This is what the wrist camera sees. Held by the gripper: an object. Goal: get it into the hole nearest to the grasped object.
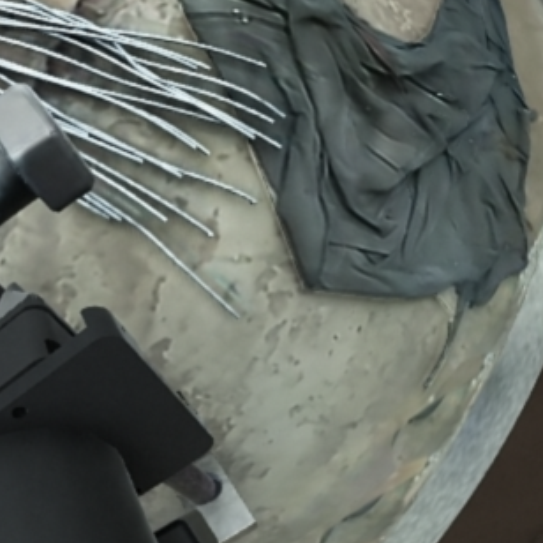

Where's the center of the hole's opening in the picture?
(205, 487)
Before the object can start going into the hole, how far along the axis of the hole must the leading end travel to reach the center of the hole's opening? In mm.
Can't tell exactly at this size: about 0 to 24 mm. A closer look would settle it.
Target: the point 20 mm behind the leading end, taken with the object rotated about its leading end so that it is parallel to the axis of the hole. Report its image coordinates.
(196, 483)
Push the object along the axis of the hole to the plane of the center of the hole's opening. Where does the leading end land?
(201, 491)
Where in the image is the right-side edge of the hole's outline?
(221, 484)
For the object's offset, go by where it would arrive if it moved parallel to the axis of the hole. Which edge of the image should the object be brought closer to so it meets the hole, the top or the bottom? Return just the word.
top
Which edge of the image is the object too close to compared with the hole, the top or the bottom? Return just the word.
bottom
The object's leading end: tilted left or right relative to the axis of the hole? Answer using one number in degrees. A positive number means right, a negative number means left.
9
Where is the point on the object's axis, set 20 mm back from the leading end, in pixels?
(191, 483)
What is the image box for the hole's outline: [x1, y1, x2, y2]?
[190, 472, 221, 502]
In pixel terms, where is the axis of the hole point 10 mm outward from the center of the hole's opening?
(203, 483)
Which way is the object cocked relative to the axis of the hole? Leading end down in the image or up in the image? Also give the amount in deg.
3° down
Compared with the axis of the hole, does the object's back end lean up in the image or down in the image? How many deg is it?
3° up
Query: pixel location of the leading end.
(201, 490)
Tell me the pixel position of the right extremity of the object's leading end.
(216, 487)
